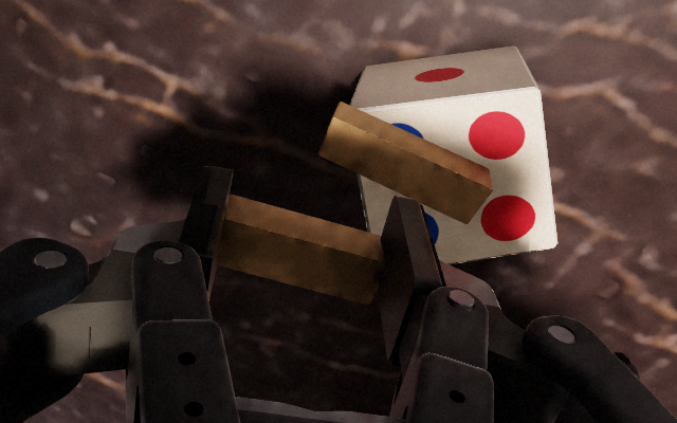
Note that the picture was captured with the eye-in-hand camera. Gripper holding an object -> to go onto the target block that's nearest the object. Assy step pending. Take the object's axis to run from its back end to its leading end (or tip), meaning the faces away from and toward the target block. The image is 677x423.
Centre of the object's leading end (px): (300, 235)
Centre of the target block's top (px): (404, 173)
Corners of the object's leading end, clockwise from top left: (228, 191), (384, 236), (367, 276), (215, 235)
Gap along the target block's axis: 15.9 mm
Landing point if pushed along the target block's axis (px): (310, 209)
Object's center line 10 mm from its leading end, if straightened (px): (293, 254)
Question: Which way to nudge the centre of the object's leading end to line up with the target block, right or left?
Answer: Right
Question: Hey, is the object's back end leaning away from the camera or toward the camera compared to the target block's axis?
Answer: Toward
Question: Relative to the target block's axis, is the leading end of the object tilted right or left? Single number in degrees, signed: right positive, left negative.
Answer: -10
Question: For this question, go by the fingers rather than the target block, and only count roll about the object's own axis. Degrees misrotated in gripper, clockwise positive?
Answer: +7°
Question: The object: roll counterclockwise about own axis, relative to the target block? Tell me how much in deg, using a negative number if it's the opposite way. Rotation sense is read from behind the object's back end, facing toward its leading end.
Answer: 4
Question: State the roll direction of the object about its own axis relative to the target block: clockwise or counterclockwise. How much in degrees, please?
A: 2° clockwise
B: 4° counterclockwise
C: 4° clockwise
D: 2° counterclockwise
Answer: B
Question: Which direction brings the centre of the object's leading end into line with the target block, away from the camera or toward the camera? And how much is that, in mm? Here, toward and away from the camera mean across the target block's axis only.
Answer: 17.6 mm toward
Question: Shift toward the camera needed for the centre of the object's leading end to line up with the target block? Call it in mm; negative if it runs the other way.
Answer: 17.6
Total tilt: 11°
